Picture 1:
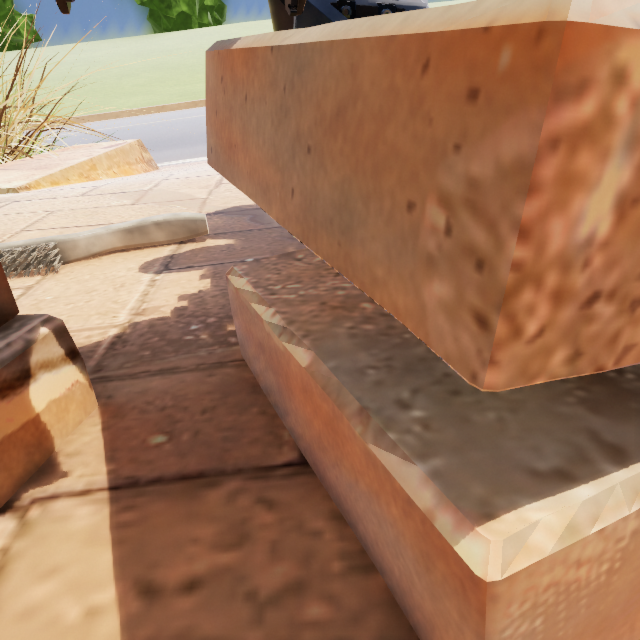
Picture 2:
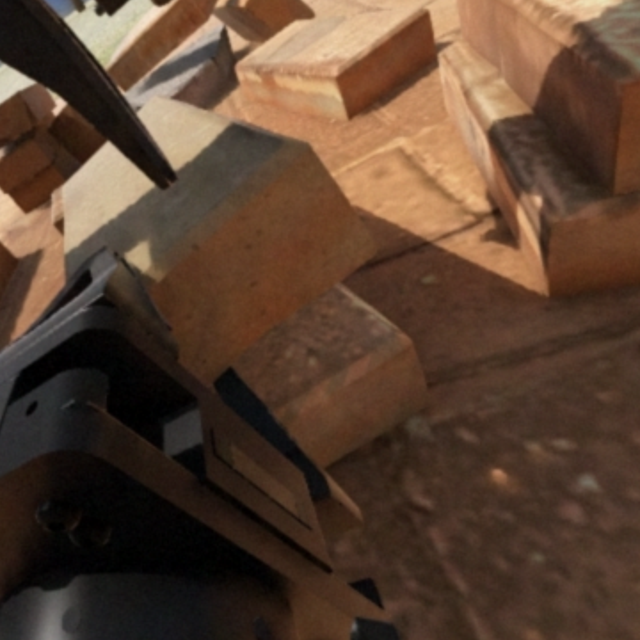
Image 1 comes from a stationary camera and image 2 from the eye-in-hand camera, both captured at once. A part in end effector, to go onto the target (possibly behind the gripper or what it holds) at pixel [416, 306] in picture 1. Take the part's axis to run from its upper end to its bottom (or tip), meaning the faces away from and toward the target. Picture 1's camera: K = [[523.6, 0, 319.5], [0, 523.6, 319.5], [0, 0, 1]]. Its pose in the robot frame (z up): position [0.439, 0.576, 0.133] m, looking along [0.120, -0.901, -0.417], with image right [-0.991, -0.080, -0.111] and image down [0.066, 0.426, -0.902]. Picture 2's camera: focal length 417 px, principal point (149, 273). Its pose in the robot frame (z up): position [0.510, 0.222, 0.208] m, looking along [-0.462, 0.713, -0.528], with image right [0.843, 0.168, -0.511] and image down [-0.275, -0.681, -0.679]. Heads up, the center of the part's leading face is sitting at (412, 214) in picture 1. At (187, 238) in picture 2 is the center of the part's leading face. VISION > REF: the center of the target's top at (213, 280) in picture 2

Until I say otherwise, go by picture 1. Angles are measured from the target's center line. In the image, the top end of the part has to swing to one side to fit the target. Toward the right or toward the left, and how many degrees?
Toward the left, 10°
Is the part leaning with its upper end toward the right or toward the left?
Its upper end is leaning toward the right.
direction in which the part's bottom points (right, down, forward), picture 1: [-0.06, 0.91, 0.42]
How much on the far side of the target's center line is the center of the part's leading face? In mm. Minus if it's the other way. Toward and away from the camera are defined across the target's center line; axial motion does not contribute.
-1
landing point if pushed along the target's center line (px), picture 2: (213, 278)
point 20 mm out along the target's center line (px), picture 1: (414, 252)
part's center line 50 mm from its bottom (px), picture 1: (435, 44)
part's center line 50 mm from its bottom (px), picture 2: (126, 173)
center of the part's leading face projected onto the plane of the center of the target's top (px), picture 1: (415, 307)
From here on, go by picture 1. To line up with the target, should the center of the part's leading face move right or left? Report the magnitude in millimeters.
0 mm
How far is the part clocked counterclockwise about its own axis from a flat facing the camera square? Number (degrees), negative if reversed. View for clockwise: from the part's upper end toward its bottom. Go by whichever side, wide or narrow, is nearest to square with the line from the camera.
33
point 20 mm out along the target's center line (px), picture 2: (198, 256)
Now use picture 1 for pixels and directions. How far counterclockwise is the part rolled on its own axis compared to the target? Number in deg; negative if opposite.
-1
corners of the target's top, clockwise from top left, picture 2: (120, 252), (217, 186), (403, 335), (205, 459)
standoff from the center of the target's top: 33 mm
